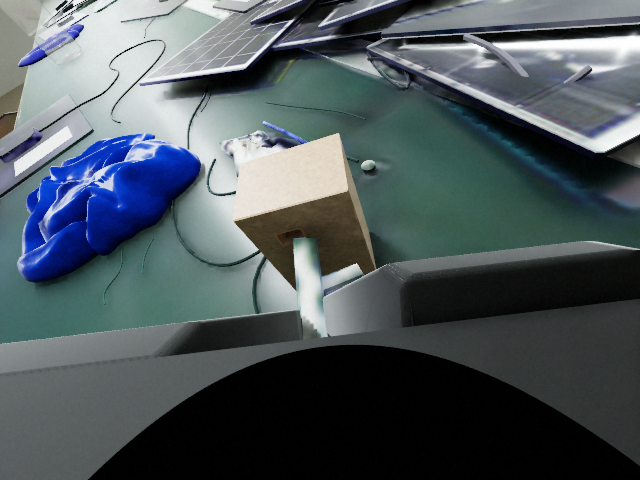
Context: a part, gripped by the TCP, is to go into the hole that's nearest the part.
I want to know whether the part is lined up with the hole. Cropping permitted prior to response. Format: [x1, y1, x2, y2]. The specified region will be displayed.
[240, 190, 390, 340]
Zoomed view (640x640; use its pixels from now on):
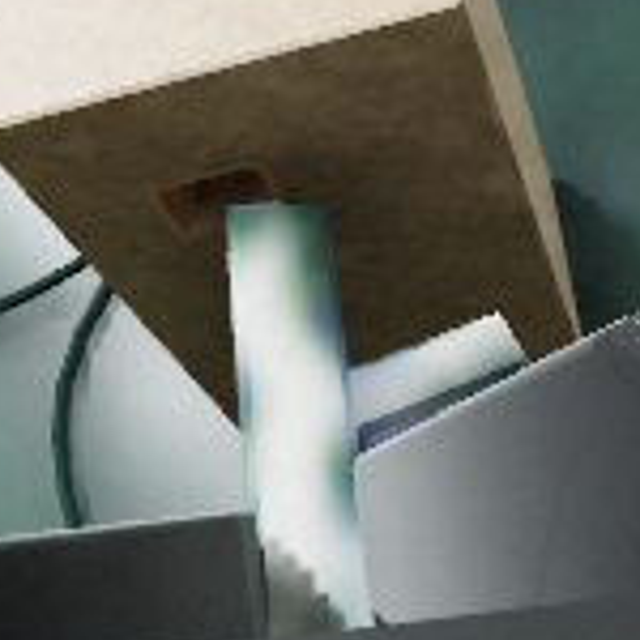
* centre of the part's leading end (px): [276, 218]
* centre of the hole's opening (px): [219, 201]
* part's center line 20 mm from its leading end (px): [283, 414]
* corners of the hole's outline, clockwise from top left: [153, 191], [255, 166], [283, 211], [185, 234]
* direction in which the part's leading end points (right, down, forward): [-0.06, -0.82, 0.57]
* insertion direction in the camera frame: [-0.06, -0.81, 0.58]
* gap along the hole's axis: 4 mm
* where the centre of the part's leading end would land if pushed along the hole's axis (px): [275, 181]
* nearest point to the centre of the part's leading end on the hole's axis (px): [219, 237]
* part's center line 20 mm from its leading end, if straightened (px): [284, 413]

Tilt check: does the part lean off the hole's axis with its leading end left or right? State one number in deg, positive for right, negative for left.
0

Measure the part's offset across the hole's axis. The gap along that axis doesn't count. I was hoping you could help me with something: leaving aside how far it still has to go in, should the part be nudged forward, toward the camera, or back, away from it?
back

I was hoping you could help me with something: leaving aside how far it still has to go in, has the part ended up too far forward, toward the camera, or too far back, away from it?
forward

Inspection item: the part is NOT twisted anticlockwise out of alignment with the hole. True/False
True

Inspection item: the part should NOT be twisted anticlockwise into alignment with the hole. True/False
False

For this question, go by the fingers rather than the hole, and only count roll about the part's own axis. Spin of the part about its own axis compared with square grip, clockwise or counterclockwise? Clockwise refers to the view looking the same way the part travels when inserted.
clockwise

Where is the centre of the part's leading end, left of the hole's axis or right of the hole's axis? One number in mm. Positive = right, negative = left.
5

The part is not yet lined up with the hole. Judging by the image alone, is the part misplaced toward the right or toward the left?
Toward the right
